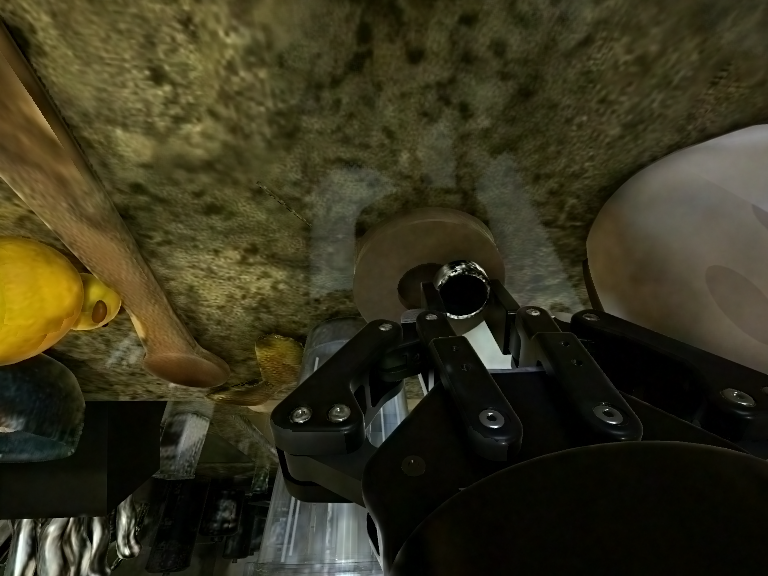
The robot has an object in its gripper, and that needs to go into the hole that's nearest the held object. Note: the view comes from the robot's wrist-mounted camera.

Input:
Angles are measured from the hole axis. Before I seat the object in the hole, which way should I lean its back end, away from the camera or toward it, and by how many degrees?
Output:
Away from the camera, by 3 degrees.
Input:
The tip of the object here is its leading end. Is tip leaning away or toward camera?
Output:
away
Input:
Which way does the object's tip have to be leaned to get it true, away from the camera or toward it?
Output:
Toward
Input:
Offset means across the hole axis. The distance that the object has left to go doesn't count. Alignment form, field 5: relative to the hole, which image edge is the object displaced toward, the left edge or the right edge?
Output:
Right edge
